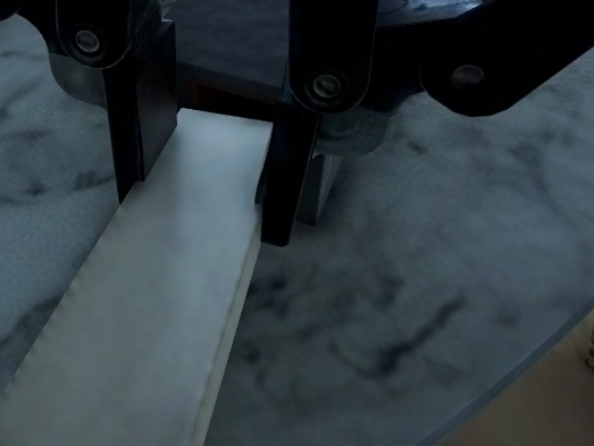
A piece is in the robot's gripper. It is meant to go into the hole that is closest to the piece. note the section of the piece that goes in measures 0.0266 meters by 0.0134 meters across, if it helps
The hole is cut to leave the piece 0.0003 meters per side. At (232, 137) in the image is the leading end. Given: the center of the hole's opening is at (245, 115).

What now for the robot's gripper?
Tilt the piece's tail end 4 degrees to the left and 19 degrees further from the camera, pivoting on its leading end. Shift the piece 2.0 mm further from the camera. Then guide it straight in.
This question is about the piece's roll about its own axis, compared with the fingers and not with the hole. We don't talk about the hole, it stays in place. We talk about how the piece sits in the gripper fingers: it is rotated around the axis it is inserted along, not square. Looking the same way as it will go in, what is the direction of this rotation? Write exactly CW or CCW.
CCW
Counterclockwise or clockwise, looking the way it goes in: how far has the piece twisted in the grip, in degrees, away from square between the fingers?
counterclockwise, 3 degrees
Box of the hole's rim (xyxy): [196, 83, 297, 148]
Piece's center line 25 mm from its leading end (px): (204, 200)
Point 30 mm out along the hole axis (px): (195, 205)
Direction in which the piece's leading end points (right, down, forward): [0.29, -0.55, 0.79]
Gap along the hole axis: 9.6 mm
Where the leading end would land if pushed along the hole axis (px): (247, 111)
